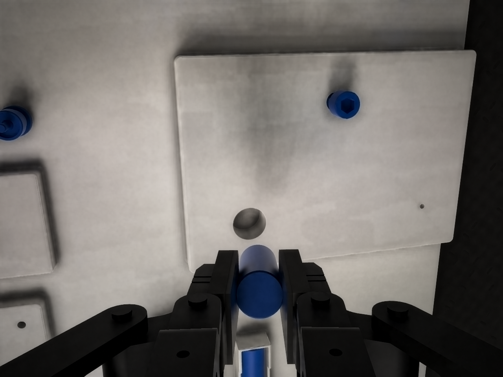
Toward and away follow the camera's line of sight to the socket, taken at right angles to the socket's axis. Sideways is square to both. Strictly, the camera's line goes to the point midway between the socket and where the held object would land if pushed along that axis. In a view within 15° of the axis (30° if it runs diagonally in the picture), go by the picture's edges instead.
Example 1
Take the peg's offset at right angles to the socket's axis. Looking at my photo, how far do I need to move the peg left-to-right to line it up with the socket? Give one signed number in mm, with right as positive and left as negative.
+5.5 mm
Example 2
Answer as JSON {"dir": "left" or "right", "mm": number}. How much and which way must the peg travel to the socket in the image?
{"dir": "right", "mm": 5.5}
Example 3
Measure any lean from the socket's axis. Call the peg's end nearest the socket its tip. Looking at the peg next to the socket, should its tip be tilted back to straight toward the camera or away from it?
Its tip should be tilted back toward the camera.
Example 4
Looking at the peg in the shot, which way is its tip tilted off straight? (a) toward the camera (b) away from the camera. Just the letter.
b
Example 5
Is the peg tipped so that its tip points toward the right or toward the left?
Its tip points toward the right.
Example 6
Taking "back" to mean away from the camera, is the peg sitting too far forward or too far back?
too far back
